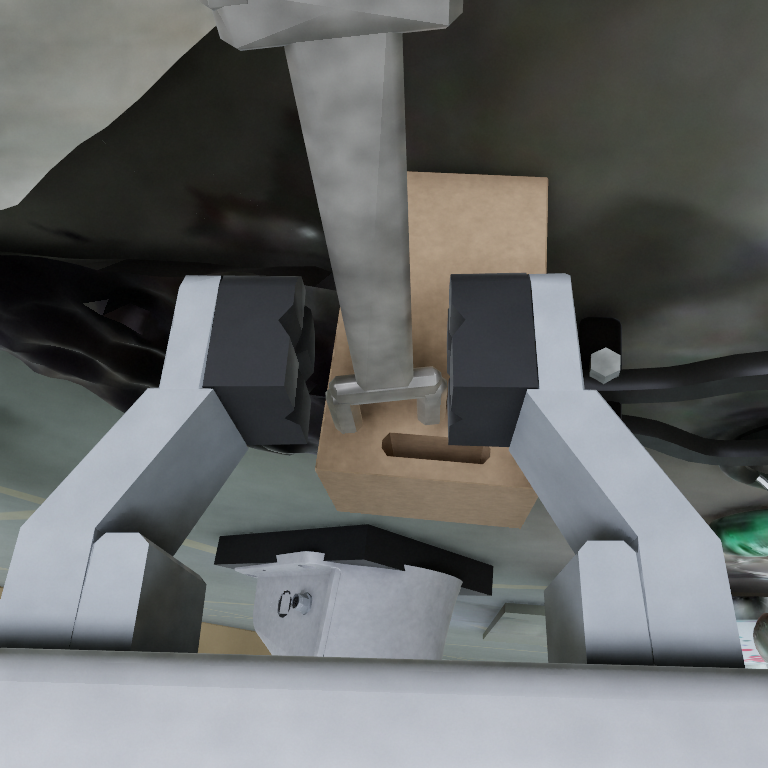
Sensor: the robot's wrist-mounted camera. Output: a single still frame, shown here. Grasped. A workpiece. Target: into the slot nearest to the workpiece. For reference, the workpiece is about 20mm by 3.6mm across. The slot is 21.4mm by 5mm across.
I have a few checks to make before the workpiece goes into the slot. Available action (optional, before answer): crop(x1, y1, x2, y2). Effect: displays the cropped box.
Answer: crop(170, 100, 600, 530)
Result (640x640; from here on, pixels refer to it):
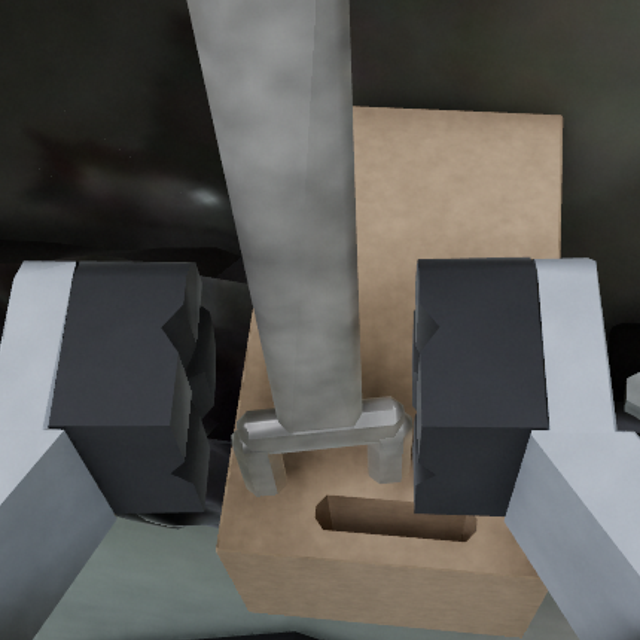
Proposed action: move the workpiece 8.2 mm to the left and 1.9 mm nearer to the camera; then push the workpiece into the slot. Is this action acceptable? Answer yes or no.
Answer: No. That move goes the wrong way. Roll the workpiece 11 degrees clockwise, as seen from its back end. Move the workpiece 8.2 mm to the right and 1.9 mm nearer to the camera. Then slide it straight in.
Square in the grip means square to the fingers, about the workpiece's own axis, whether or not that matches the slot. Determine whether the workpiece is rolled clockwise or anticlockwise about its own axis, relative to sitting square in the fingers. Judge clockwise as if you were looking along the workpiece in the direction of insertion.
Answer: anticlockwise
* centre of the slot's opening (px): (395, 518)
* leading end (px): (327, 479)
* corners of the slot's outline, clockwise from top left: (317, 494), (477, 507), (475, 543), (313, 529)
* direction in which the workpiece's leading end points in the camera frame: [0.05, 0.41, 0.91]
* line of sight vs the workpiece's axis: 21 degrees
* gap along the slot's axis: 11.3 mm
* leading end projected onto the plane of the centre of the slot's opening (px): (332, 508)
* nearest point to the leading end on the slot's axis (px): (395, 489)
